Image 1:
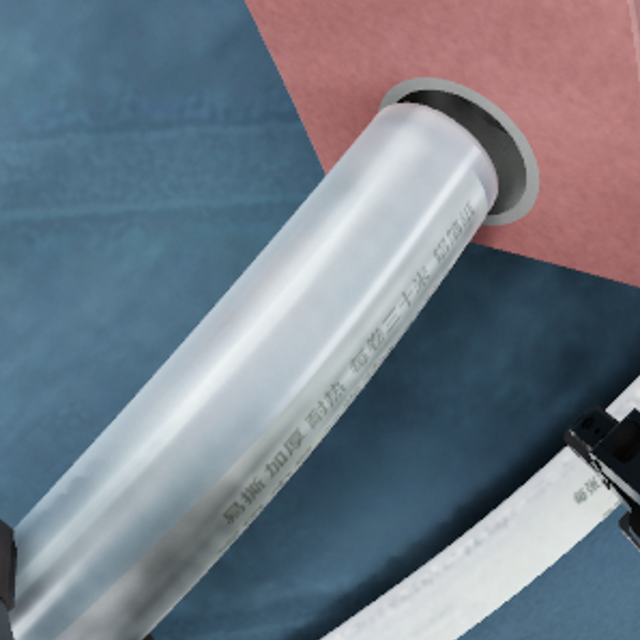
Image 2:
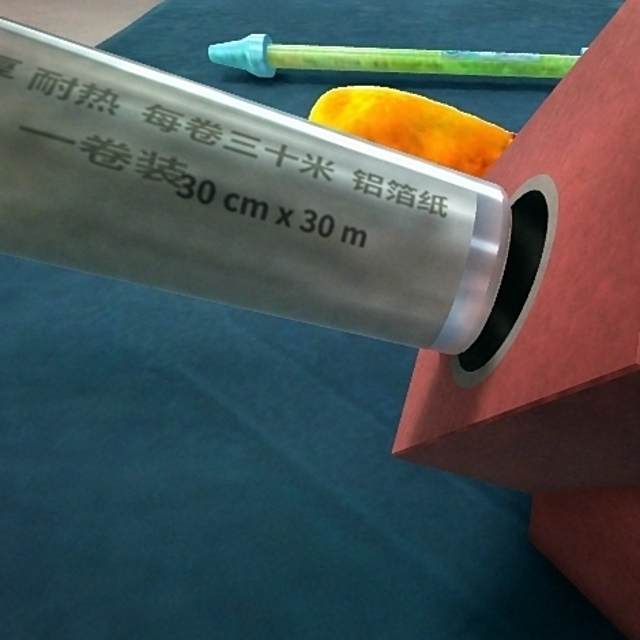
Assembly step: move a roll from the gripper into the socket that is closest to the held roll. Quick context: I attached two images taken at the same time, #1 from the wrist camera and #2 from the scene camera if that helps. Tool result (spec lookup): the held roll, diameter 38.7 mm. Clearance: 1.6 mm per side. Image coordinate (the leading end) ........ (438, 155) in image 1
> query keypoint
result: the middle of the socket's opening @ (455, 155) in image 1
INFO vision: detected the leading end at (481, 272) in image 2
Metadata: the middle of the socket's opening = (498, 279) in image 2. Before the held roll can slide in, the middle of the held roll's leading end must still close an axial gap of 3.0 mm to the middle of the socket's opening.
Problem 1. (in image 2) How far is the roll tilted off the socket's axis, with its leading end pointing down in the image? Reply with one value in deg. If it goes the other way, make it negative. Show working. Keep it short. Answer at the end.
Leading end at (481, 272)
50 mm back along its center line: (239, 204)
If it were straight, that would be at (246, 177)
The difference has a component of 28.0 px down in the image
At about 5.21 px/mm, that's 28.0 / 5.21 = 5.4 mm
Its tail end leans asin(5.4 / 50) = 6° that way, so its leading end points up in the image
So: -6

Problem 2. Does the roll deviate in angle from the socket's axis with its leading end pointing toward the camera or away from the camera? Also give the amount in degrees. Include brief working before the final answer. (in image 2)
If it were straight, the roll would be seen about 74° from end-on
It's seen about 76° from end-on
Its tail end leans 76 - 74 = 2° away from the camera, so its leading end points toward the camera
So: toward, 2 degrees

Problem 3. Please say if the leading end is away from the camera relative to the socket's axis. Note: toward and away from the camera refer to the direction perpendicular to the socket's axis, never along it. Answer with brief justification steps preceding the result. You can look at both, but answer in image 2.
Image 2: leading end at (481, 272), socket at (498, 279)
Image 1: leading end at (438, 155), socket at (455, 155)
Let g be the gap along the axis, d the offset away from image 2's camera, and s the offset downward in image 2
s ≈ -0.1 mm
In image 2 it looks 4.0 mm out along the axis: 0.95 g + 0.3 d = 4.0
In image 1 it looks -3.8 mm across the axis (right is positive): -0.98 d + 0.19 s = -3.8
Solving: g = 3.0 mm, d = 3.9 mm
So: yes
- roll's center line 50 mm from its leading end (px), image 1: (329, 297)
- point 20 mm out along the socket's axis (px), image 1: (419, 205)
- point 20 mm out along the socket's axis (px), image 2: (411, 244)
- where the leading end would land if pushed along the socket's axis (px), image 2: (493, 277)
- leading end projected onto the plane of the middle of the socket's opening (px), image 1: (443, 148)

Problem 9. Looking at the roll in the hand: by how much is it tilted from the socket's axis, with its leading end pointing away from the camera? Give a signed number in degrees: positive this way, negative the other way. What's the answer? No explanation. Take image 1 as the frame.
-6

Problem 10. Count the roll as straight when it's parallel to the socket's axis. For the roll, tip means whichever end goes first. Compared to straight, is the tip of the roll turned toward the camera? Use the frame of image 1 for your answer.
Yes
